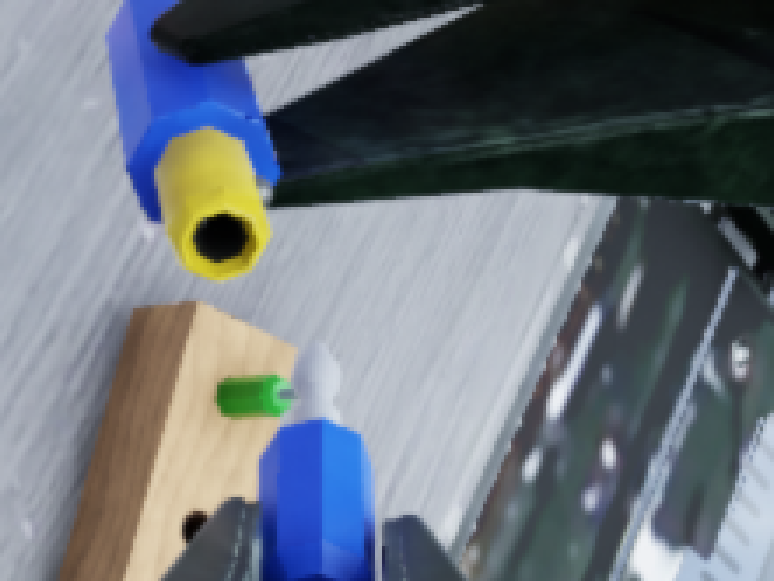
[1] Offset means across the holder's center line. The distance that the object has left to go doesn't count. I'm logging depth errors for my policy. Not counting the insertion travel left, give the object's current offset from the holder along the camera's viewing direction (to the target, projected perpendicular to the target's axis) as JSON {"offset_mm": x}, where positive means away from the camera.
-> {"offset_mm": -6}

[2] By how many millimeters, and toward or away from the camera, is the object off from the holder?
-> 6 mm toward the camera.

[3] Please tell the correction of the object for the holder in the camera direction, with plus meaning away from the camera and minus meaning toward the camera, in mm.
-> +6 mm

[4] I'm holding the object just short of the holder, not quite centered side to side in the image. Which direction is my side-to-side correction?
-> Leftward.

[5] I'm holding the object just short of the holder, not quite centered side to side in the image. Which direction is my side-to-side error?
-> Rightward.

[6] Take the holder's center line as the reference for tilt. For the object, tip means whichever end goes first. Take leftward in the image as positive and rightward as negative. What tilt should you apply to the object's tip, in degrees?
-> 8°

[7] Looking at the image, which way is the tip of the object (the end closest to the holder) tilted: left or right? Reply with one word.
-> right
